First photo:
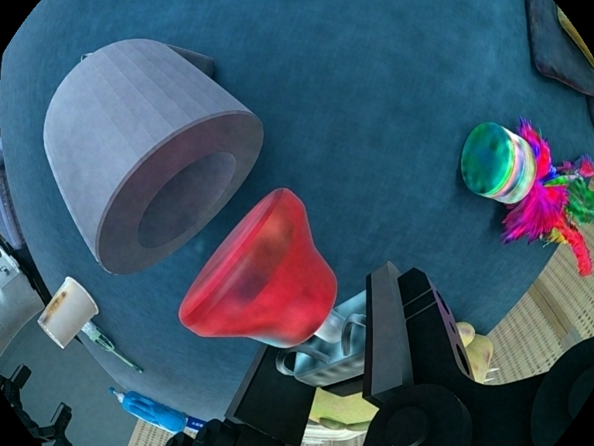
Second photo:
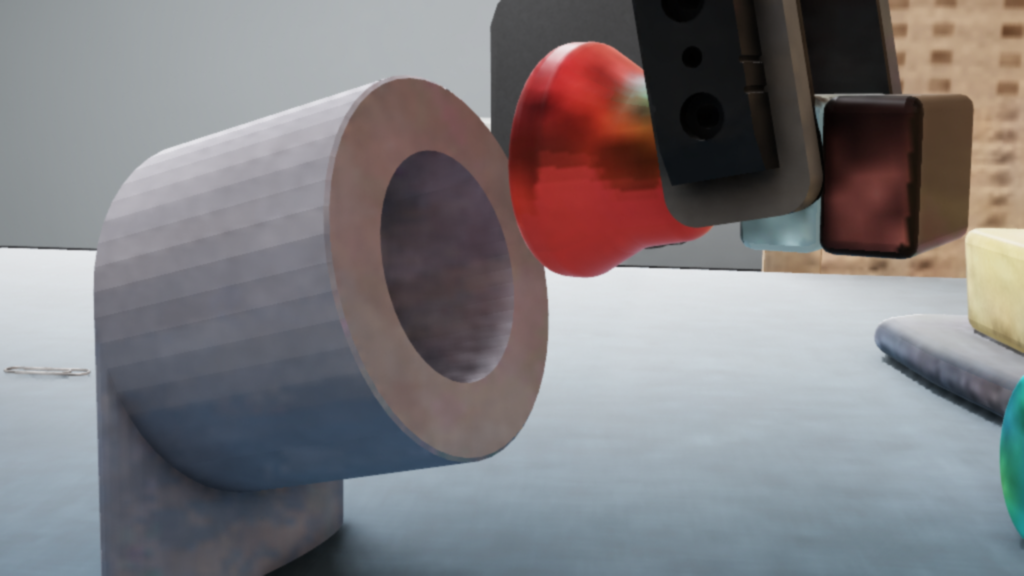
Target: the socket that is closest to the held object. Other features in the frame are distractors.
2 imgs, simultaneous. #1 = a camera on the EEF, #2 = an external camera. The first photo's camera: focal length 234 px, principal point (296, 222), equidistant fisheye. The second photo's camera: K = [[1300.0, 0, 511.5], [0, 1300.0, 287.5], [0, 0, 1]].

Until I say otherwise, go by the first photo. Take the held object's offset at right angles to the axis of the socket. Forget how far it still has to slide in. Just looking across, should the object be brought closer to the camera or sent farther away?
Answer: farther away
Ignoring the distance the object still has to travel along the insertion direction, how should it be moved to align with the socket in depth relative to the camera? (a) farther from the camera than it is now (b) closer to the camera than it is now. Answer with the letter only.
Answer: a
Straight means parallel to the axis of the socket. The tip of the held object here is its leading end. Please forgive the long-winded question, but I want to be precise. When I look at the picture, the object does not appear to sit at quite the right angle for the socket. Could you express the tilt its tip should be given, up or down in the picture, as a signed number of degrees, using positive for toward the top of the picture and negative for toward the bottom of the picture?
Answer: +6°
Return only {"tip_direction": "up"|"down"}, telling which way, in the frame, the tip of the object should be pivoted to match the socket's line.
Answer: {"tip_direction": "up"}
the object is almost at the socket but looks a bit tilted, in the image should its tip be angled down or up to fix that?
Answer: its tip should be angled up.
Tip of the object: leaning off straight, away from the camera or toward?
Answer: Toward
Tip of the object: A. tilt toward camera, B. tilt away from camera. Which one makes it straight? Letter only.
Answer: B
